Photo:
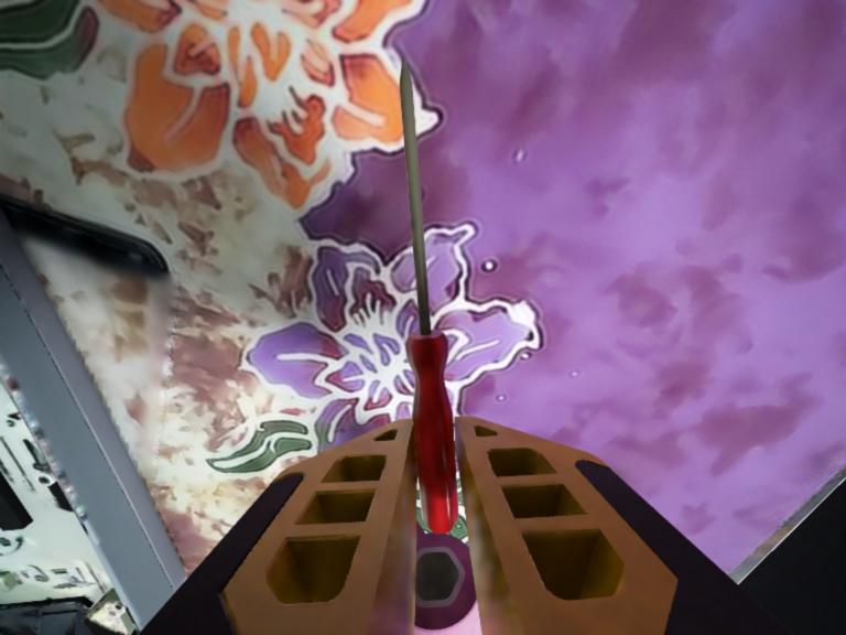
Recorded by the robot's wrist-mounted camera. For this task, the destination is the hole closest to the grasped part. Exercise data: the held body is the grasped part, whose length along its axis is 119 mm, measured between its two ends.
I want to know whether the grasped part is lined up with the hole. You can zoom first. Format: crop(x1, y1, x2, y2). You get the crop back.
crop(280, 350, 550, 620)
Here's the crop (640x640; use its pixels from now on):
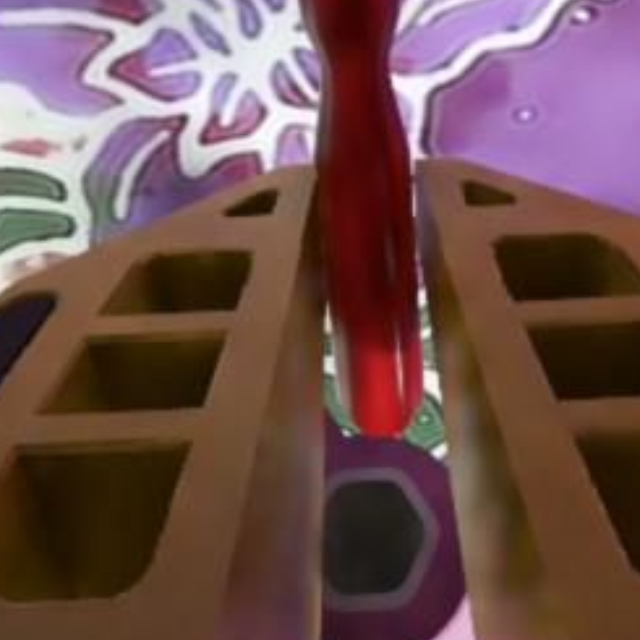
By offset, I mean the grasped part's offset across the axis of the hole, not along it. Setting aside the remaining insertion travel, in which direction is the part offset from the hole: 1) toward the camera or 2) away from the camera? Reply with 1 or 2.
2
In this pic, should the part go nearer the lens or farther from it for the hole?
Nearer
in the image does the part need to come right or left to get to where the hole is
left
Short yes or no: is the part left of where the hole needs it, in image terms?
No
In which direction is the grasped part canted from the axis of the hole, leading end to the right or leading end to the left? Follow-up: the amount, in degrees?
1° left
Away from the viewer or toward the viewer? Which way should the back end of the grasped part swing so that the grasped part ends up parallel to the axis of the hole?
toward
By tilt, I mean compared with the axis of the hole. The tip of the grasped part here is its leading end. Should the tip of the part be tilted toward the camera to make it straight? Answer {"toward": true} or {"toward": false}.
{"toward": false}
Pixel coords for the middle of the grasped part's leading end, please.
[382, 414]
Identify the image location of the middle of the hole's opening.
[367, 533]
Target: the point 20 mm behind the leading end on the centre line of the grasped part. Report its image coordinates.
[371, 272]
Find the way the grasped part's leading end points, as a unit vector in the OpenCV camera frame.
[0.08, 0.97, 0.22]
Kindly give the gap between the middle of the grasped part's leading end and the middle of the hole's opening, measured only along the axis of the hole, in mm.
18.3
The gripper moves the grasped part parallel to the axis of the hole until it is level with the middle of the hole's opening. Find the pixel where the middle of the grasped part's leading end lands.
[393, 518]
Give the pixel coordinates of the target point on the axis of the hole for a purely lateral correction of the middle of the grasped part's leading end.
[354, 428]
